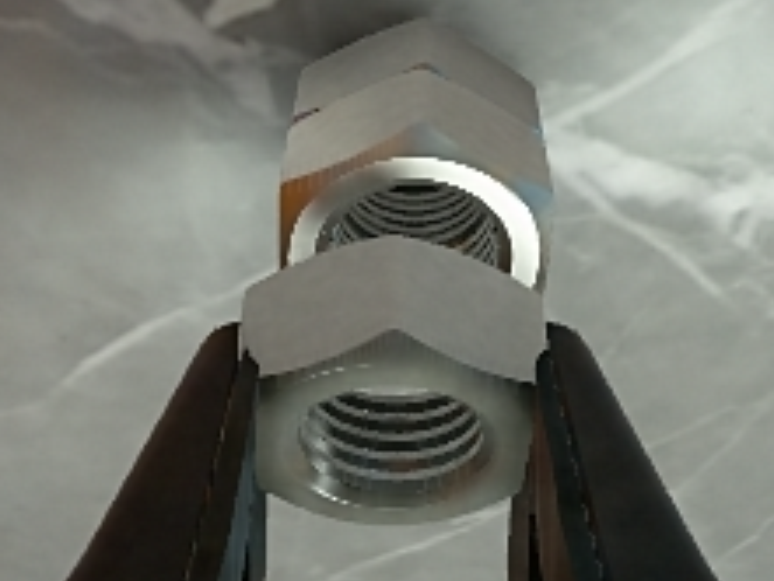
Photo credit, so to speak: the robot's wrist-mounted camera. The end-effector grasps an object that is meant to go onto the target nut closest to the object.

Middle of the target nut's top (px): [413, 264]
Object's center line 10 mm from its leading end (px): [390, 432]
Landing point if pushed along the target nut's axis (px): [393, 286]
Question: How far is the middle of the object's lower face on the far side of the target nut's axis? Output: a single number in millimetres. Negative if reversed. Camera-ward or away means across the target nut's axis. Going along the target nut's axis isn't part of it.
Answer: 2.5
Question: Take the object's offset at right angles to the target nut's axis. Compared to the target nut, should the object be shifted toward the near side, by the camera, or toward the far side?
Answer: Toward the near side, 2.5 mm.
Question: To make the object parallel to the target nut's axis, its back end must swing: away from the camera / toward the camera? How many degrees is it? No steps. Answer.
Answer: Toward, 11°
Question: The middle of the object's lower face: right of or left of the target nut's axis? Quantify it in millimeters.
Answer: Left, 1.7 mm
